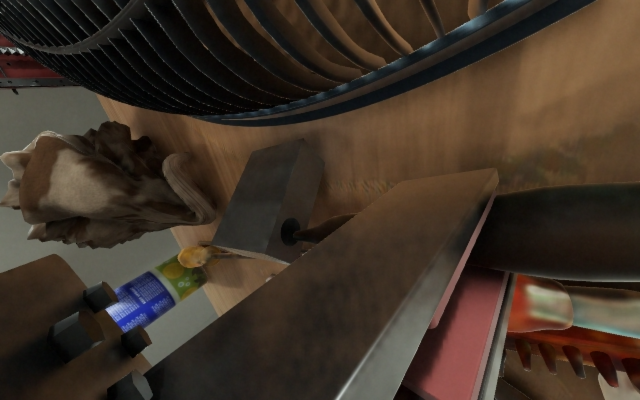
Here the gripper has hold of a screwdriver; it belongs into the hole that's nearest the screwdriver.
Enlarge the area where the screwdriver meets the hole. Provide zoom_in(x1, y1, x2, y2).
zoom_in(260, 180, 360, 280)
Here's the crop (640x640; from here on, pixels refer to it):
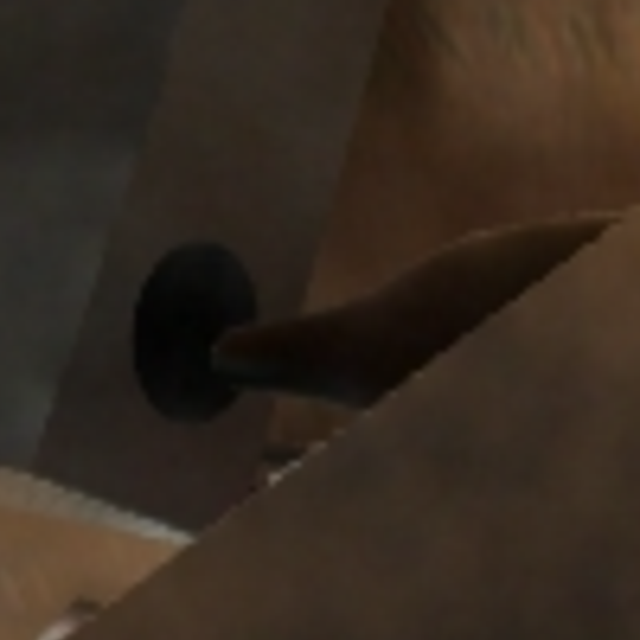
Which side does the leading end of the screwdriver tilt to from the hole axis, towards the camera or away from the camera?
Away
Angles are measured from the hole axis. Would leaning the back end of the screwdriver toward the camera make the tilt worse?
Yes
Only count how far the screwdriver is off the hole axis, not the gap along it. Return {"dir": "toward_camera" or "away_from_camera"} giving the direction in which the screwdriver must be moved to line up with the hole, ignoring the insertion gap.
{"dir": "toward_camera"}
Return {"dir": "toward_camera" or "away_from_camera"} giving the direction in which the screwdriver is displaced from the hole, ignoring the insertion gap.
{"dir": "away_from_camera"}
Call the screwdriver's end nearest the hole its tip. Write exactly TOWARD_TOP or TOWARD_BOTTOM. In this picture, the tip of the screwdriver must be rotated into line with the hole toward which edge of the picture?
TOWARD_TOP
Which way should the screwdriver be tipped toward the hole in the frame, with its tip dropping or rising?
rising
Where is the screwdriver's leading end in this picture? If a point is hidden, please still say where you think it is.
(228, 357)
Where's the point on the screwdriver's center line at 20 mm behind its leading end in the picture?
(410, 354)
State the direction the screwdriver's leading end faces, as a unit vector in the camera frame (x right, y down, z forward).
[-0.70, 0.13, 0.70]
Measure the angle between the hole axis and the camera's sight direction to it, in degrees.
47.0 degrees
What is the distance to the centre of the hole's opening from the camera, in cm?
10.8 cm
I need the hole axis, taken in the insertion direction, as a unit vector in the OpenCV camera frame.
[-0.81, 0.03, 0.58]
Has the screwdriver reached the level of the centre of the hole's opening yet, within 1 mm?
Yes
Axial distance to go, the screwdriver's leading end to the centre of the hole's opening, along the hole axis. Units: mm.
0.2 mm
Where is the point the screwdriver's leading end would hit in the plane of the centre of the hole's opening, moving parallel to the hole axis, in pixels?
(226, 357)
